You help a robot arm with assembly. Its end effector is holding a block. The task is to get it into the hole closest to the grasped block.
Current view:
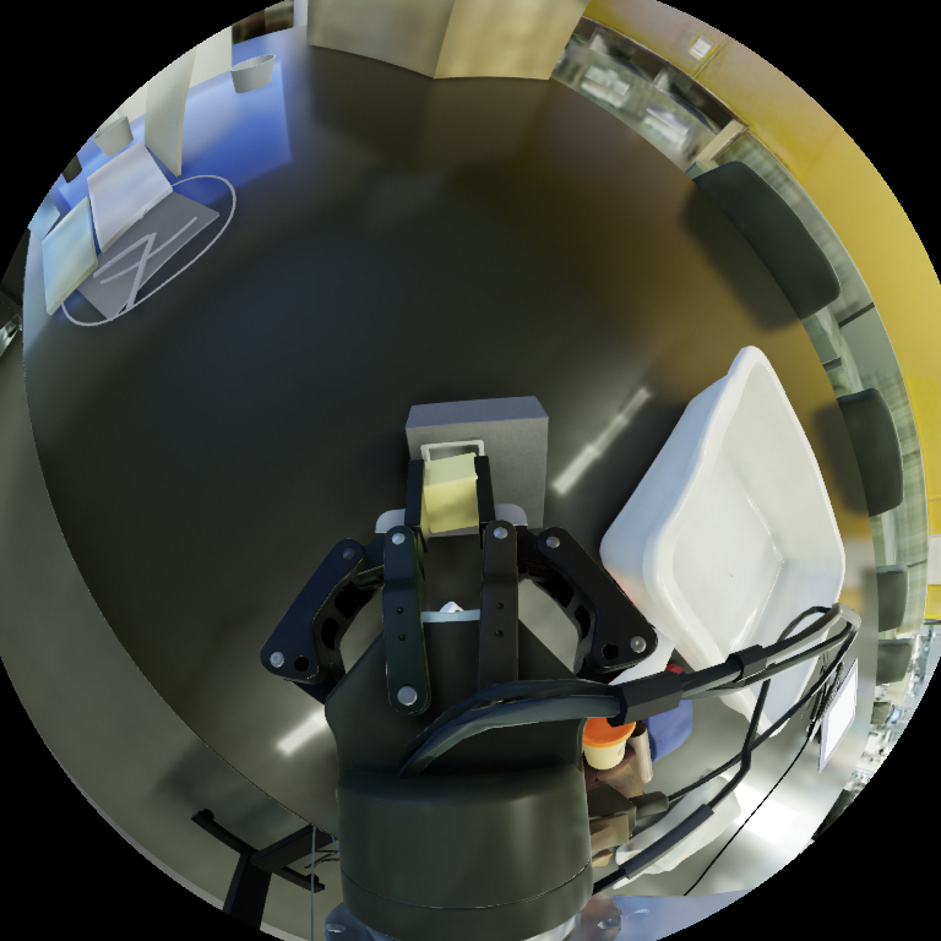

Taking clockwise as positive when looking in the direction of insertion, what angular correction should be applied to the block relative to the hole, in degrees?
8°

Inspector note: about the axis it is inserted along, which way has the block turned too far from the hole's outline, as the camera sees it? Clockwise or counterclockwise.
counterclockwise

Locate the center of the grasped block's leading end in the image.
(453, 479)

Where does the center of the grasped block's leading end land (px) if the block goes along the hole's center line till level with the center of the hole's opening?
(453, 460)

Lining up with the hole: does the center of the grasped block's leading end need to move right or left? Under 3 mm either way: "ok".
ok

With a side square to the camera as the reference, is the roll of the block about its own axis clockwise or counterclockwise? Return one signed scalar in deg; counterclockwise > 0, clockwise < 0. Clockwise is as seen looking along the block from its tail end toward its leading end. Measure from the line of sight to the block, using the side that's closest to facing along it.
14

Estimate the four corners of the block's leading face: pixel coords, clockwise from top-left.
(418, 462), (475, 451), (485, 496), (433, 505)

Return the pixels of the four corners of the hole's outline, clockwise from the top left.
(425, 448), (479, 444), (481, 487), (432, 491)

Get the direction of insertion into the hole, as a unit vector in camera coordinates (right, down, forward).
[-0.04, -0.52, 0.85]

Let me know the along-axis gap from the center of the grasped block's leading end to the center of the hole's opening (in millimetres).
19.5

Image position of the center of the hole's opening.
(454, 468)

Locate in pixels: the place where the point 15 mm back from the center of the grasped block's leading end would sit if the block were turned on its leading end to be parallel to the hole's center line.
(453, 497)

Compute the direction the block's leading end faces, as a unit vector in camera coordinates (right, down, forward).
[-0.04, -0.54, 0.84]

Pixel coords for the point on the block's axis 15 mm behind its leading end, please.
(453, 498)

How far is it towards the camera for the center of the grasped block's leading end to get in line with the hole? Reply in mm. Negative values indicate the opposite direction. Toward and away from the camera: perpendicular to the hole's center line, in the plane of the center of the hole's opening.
-5.3

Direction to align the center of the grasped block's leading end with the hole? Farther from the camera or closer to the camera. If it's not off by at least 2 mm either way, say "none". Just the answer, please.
farther
